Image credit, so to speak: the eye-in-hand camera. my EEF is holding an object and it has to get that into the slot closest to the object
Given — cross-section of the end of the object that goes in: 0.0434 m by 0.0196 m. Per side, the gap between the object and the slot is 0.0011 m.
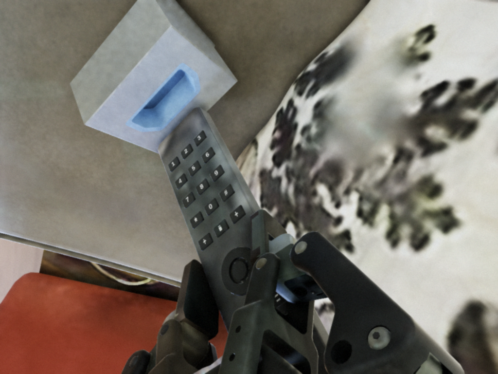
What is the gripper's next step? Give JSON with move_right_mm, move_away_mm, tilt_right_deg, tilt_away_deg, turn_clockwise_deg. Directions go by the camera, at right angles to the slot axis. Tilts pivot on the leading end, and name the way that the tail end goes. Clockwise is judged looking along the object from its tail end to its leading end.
{"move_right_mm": -1.9, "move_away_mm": -30.5, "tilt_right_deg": 2, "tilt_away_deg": 5, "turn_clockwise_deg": 1}
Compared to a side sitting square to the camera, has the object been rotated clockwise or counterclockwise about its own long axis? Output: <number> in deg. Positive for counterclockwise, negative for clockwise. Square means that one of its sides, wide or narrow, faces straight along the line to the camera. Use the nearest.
28
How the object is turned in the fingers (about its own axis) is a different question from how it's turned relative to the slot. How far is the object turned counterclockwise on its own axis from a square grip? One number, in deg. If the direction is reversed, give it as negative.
1
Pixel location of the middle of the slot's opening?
(167, 103)
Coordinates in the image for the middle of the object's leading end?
(186, 132)
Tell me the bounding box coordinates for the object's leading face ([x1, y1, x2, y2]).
[157, 105, 209, 152]
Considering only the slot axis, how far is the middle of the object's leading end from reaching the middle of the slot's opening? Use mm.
2.1 mm
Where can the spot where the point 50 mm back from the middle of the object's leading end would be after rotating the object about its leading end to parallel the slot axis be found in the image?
(215, 186)
